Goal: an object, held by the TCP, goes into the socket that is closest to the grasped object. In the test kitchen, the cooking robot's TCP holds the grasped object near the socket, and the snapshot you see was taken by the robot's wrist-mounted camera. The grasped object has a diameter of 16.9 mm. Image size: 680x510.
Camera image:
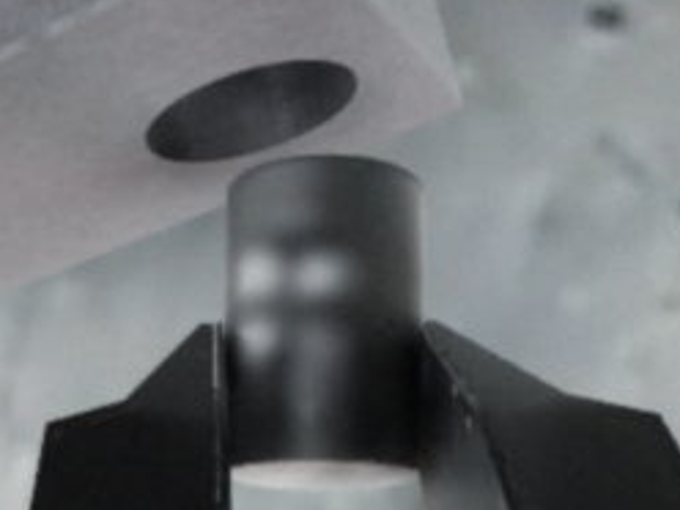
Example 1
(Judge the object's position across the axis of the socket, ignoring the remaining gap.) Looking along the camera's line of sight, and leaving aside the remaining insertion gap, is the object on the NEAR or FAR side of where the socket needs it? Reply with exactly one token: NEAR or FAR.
FAR
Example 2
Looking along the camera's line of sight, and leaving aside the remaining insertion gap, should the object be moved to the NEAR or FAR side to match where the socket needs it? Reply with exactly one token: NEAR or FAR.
NEAR
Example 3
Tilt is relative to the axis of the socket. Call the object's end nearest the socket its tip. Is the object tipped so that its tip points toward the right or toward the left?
Its tip points toward the right.
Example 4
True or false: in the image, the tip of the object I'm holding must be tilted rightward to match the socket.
False
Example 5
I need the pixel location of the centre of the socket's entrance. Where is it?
(251, 114)
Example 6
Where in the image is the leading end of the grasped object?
(325, 186)
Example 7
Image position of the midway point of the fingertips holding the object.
(314, 350)
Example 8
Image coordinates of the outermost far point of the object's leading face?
(331, 217)
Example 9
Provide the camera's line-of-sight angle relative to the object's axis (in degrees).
71.3
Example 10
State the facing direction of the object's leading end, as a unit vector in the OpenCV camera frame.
[0.02, -1.00, 0.07]
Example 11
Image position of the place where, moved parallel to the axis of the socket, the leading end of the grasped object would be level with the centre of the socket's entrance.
(303, 107)
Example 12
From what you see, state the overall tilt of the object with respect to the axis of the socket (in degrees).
15.5
